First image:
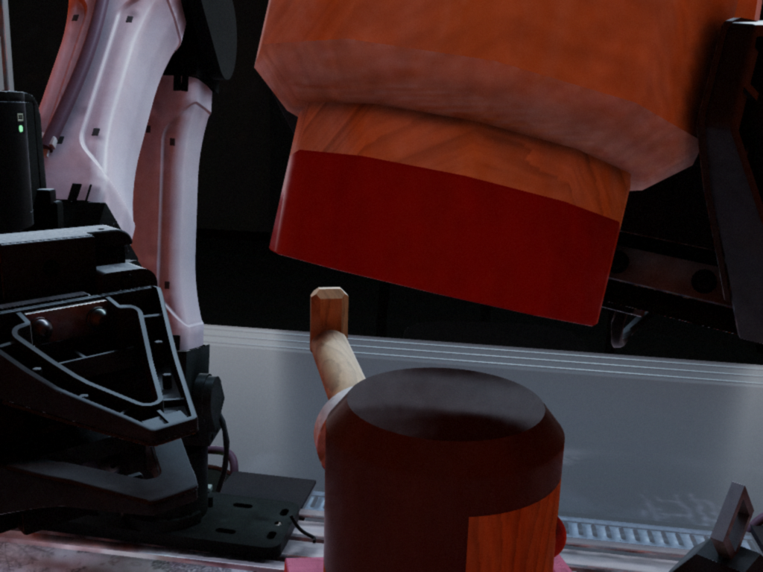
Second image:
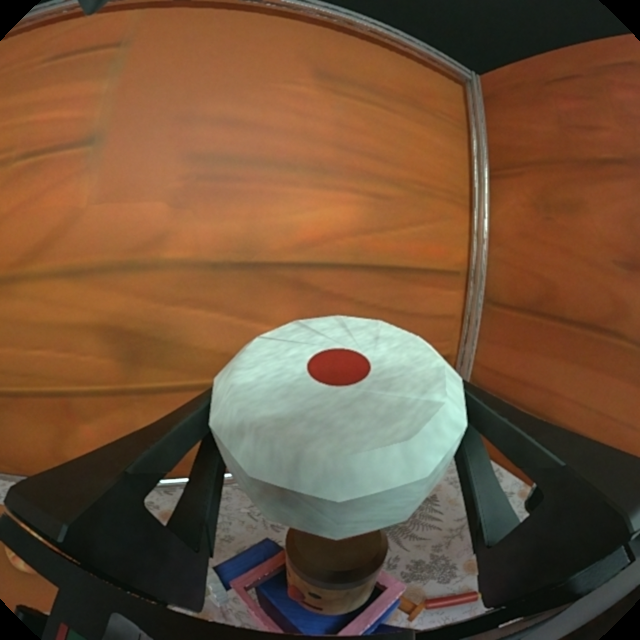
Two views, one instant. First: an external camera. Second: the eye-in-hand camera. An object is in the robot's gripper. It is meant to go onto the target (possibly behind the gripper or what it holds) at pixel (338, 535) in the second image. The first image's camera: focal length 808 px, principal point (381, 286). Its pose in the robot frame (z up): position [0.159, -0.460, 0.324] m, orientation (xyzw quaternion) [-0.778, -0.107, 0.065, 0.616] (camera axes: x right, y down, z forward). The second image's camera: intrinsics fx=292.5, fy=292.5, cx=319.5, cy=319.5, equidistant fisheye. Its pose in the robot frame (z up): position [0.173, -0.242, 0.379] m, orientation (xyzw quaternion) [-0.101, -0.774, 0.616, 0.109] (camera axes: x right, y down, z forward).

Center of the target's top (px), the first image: (445, 400)
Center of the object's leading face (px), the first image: (431, 287)
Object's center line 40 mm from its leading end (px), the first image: (484, 58)
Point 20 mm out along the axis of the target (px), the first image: (450, 299)
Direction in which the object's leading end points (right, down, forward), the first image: [-0.22, 0.97, 0.04]
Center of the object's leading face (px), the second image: (336, 479)
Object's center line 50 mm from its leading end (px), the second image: (338, 392)
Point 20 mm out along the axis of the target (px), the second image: (342, 507)
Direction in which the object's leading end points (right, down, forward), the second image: [0.03, 0.89, 0.46]
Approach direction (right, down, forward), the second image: [-0.04, 0.98, 0.22]
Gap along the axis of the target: 25.1 mm
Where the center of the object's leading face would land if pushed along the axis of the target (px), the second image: (332, 515)
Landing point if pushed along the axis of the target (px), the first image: (425, 423)

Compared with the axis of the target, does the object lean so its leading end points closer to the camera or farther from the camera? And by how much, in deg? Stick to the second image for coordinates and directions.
Farther, 16°

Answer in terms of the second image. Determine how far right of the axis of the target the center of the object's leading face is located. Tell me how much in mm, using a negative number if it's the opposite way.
-3.8

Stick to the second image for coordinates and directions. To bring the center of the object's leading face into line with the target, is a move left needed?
No

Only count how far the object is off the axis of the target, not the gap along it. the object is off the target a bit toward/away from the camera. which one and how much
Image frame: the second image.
away, 11.8 mm

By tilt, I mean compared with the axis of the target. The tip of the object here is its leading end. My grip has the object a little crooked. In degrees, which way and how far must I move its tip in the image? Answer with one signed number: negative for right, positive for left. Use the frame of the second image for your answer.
2°

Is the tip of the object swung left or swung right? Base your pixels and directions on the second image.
It's swung right.
